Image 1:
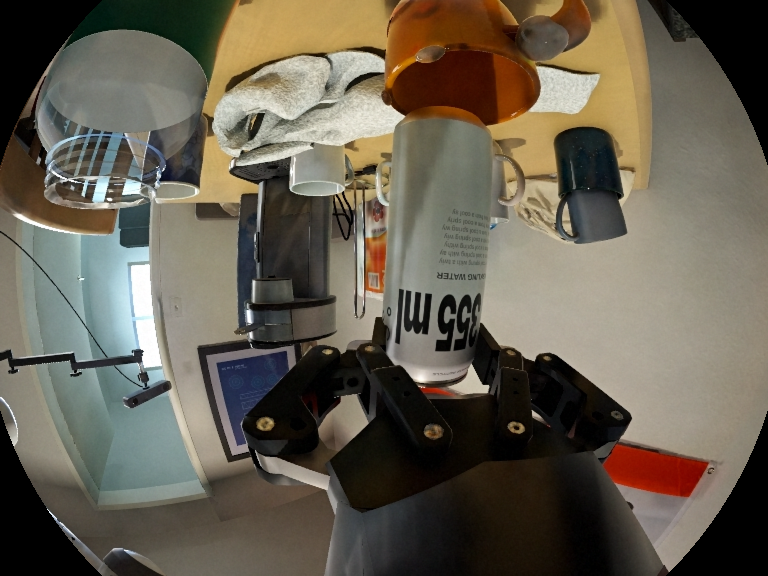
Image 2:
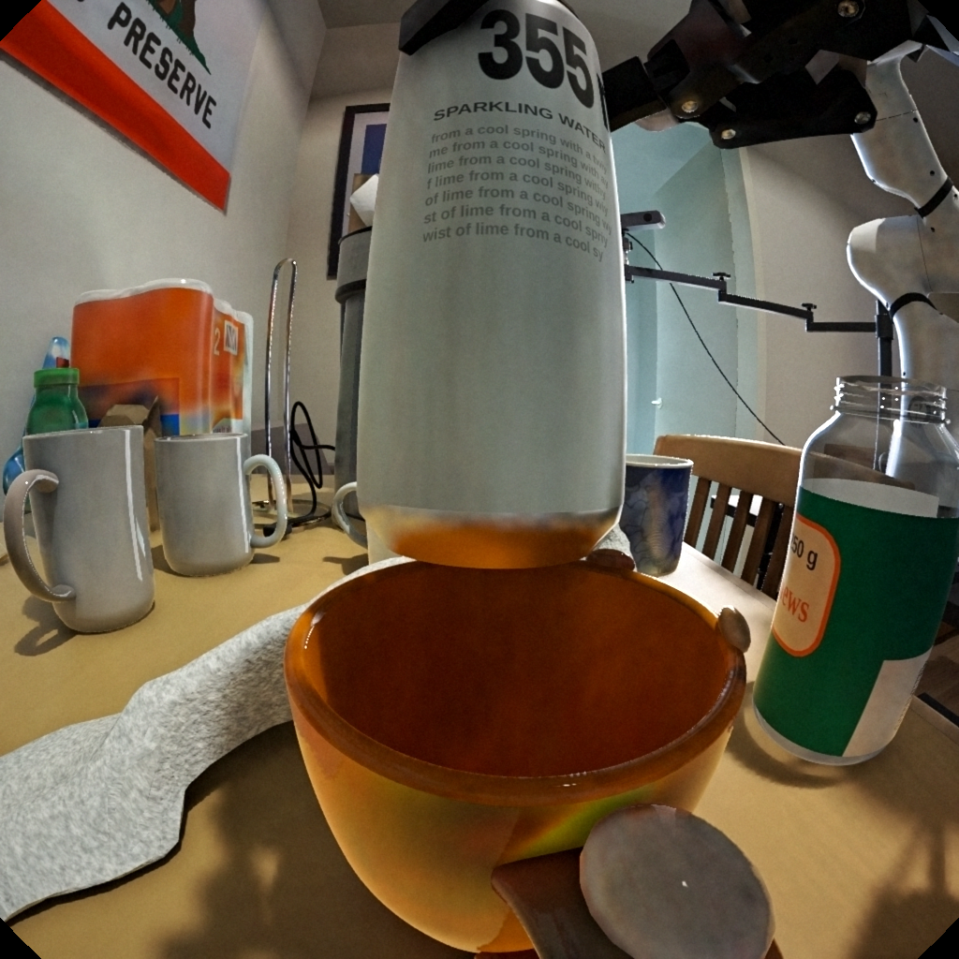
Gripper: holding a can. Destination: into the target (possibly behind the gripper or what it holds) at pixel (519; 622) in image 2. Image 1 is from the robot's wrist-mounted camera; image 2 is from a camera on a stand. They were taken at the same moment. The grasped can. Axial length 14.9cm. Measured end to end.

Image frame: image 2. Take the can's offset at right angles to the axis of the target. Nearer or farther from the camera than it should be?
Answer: farther
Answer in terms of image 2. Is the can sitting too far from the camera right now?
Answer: Yes
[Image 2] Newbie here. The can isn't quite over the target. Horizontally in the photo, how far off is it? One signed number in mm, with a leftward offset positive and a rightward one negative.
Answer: +7.0 mm
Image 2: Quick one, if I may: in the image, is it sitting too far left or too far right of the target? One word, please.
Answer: left
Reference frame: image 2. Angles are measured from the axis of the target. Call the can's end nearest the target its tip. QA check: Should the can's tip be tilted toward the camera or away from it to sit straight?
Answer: The tip should be tilted 6° away from the camera.
